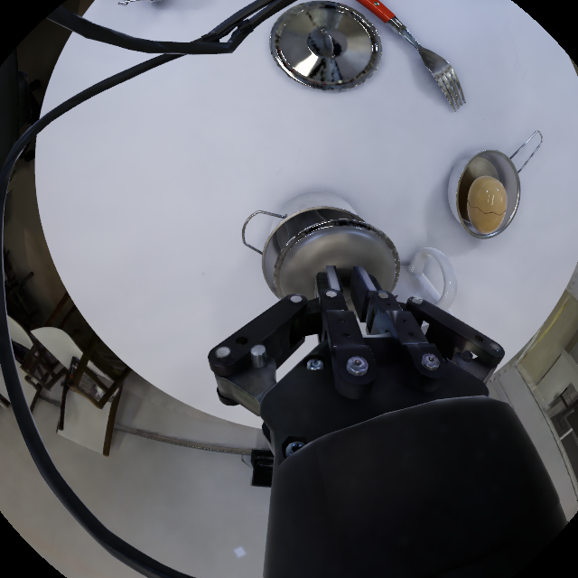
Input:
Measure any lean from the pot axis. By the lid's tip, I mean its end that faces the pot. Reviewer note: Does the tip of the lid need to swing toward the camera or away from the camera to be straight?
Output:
The tip needs to swing 6° away from the camera.

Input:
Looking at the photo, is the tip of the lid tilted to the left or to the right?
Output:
To the right.

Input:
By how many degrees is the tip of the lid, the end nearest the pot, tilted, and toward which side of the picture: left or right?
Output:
2° to the right

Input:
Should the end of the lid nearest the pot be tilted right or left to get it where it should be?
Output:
left

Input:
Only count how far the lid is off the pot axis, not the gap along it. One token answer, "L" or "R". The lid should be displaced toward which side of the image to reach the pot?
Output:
L

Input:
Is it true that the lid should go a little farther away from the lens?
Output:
No
